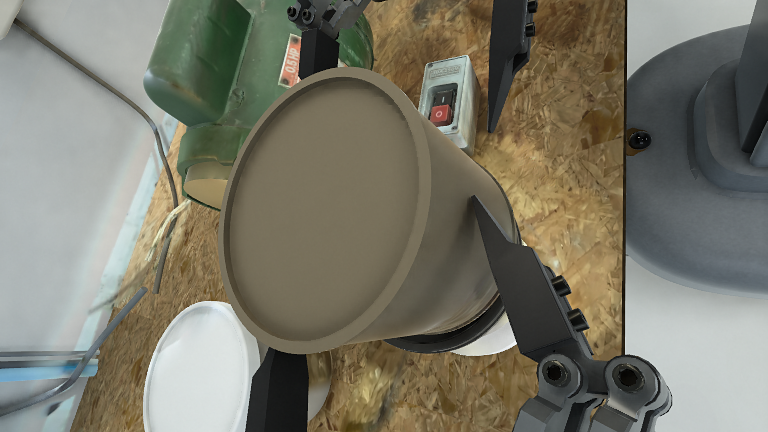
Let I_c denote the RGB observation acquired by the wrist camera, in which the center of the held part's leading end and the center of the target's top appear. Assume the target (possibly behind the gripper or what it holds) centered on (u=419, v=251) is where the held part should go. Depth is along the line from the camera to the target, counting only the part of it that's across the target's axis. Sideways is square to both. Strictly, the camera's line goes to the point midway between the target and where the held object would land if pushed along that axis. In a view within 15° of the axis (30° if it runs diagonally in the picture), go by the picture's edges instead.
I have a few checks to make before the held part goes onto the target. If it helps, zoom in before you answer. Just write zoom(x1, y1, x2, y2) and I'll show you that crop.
zoom(220, 40, 610, 430)
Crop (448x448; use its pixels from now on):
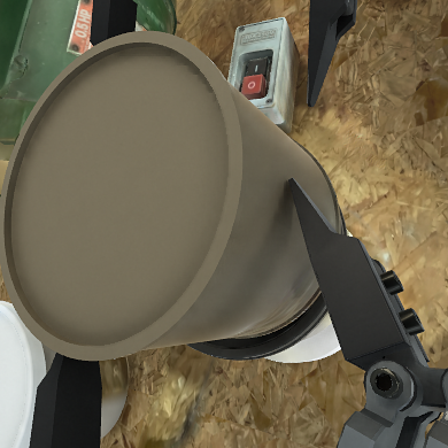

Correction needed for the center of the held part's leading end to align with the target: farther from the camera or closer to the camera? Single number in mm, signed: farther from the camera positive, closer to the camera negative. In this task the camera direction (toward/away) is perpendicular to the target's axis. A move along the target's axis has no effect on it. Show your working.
Leading end at [233, 228], target at [229, 243]
Gap along the axis ≈ 17.9 mm
Pushed straight on, it lands at [245, 236]
Its miss has a component of 10.7 px closer to the camera
Scale that way ≈ 1.66 px/mm
Offset = 10.7 / 1.66 = 6.4 mm
Answer: +6.4

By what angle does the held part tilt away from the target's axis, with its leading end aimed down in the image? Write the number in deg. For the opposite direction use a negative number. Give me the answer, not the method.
-7

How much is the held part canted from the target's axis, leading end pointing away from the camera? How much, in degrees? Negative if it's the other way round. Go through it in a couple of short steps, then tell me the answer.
If it were straight, the held part would be seen about 27° from end-on
It's seen about 29° from end-on
Its tail end leans 29 - 27 = 2° farther from the camera, so its leading end points closer to the camera
Answer: -2
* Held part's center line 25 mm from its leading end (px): [207, 220]
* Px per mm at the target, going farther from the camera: 1.6
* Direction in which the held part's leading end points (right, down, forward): [0.56, 0.20, 0.80]
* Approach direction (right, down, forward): [0.48, 0.30, 0.83]
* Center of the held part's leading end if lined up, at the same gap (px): [216, 235]
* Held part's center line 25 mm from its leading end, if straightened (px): [212, 215]
